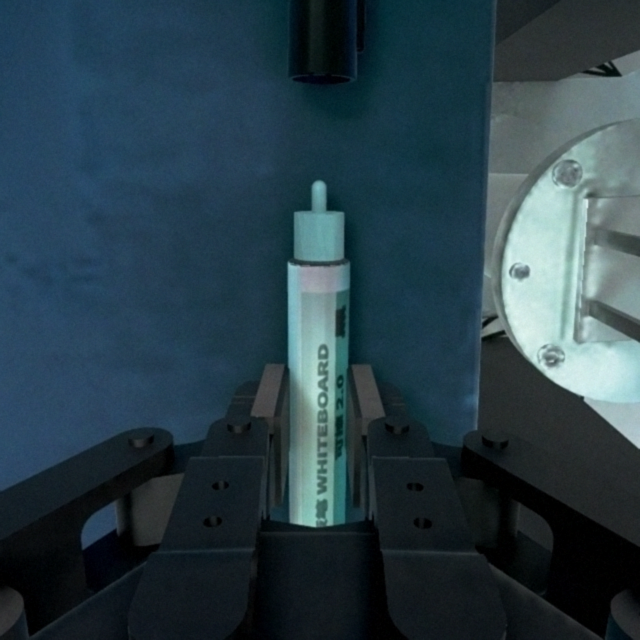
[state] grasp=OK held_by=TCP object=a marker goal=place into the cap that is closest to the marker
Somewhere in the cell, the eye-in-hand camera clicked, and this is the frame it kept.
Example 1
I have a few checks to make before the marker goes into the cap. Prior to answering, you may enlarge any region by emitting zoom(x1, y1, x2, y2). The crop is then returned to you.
zoom(150, 40, 500, 390)
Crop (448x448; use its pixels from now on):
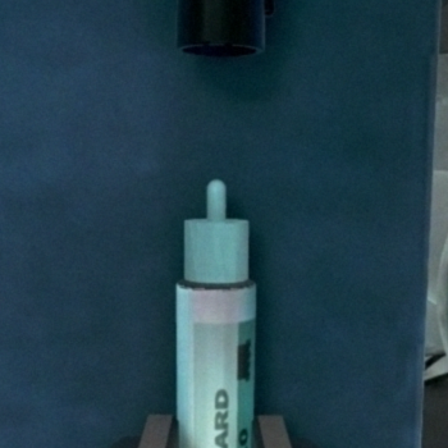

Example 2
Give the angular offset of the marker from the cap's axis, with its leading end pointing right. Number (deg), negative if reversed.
0

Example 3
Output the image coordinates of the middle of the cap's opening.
(219, 50)

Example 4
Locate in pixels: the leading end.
(216, 179)

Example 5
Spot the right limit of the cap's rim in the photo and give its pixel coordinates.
(258, 51)

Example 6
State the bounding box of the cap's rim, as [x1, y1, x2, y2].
[182, 44, 257, 56]

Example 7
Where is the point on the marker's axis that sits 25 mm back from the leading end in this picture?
(216, 307)

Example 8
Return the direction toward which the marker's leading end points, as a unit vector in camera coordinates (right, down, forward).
[0.00, -0.97, -0.25]

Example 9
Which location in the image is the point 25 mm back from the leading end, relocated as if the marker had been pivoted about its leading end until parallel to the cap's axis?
(215, 307)

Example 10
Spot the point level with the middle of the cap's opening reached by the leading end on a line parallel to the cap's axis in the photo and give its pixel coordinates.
(217, 51)

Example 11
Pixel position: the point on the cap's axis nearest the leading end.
(218, 179)
